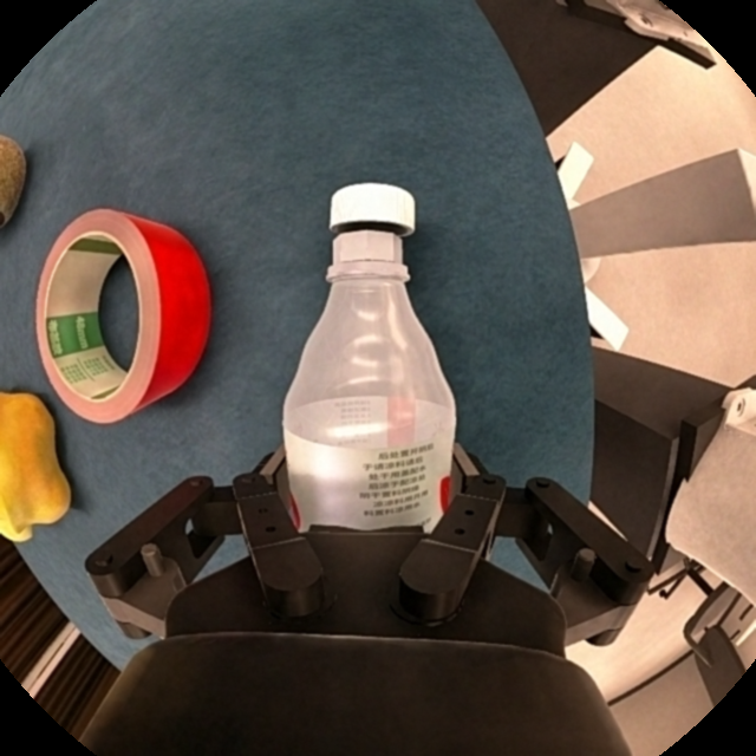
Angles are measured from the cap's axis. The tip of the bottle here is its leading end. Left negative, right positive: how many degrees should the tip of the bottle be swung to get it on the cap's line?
2°
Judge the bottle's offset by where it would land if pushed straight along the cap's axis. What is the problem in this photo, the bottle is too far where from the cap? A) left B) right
A
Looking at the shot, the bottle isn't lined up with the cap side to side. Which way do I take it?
Right
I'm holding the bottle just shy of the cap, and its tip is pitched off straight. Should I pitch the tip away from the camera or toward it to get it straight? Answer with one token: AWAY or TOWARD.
TOWARD
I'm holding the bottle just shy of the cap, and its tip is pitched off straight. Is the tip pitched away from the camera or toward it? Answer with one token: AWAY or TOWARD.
AWAY
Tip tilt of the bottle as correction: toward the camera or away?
As correction, the tip should be tilted 4° toward the camera.
